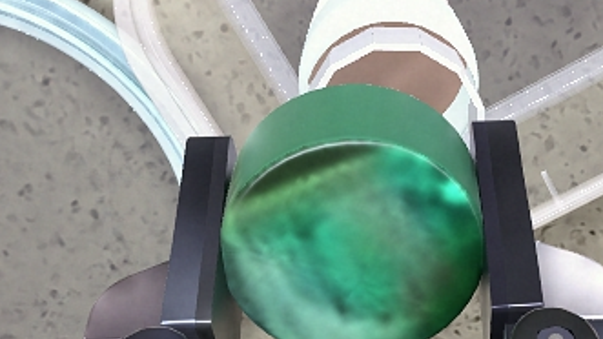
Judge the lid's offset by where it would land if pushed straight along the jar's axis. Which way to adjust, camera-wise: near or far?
Near.
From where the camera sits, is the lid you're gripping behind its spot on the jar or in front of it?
Behind
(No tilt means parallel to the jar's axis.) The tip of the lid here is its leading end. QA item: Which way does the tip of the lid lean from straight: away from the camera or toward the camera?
The tip leans 11° toward the camera.
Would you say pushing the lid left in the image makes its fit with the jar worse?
Yes
